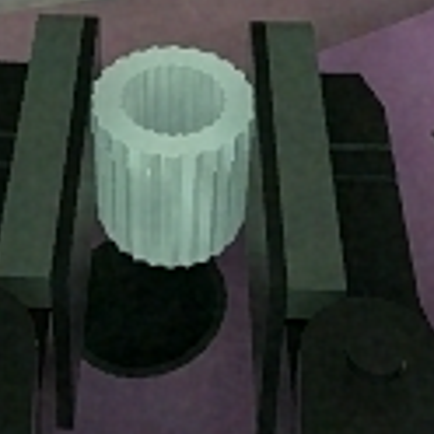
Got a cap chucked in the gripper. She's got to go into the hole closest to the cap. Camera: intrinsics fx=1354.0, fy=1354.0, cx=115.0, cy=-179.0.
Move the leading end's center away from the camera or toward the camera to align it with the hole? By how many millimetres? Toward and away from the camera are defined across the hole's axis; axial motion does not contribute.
1.0 mm away
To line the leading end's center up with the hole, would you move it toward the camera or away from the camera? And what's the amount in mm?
1.0 mm away
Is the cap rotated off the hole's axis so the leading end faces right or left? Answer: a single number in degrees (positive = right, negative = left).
-8
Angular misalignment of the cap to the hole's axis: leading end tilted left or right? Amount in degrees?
8° left
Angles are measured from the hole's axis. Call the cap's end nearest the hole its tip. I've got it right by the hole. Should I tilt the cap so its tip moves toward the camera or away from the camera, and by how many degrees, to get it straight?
Tip away from the camera, 5°
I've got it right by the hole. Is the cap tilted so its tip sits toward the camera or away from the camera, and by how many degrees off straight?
Tip toward the camera, 5°
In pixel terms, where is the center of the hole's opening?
(142, 300)
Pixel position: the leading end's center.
(170, 219)
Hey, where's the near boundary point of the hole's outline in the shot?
(154, 366)
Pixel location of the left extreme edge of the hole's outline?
(70, 315)
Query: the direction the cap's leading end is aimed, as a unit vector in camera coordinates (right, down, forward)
[0.01, 0.87, 0.49]
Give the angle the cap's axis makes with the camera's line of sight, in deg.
44
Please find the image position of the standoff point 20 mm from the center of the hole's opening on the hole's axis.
(119, 190)
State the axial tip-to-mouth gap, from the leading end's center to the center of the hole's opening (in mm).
14.7
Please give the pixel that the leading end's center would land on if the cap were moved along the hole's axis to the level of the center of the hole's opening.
(185, 299)
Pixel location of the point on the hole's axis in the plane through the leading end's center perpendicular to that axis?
(126, 221)
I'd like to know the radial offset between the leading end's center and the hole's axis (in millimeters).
5.0
